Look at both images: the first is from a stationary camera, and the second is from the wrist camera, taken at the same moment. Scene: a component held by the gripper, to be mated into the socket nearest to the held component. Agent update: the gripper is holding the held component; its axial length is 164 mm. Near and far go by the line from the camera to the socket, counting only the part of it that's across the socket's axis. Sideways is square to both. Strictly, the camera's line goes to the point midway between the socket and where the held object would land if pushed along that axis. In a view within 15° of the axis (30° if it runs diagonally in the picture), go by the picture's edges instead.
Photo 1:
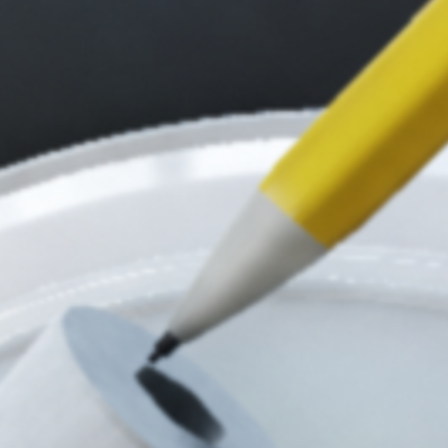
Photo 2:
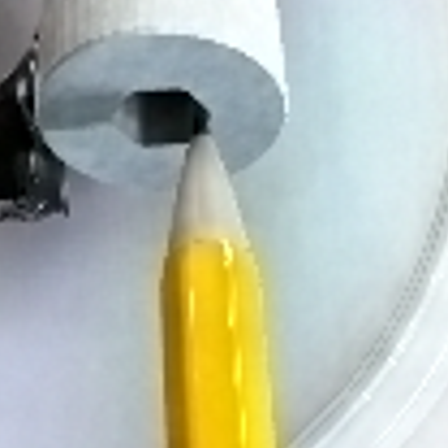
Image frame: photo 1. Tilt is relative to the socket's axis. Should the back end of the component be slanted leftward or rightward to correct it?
It should be slanted leftward.
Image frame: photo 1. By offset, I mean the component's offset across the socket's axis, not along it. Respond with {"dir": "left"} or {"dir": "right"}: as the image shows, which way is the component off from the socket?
{"dir": "left"}
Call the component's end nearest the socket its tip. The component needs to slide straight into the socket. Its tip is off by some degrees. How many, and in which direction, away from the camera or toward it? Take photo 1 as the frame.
5 degrees, toward the camera.
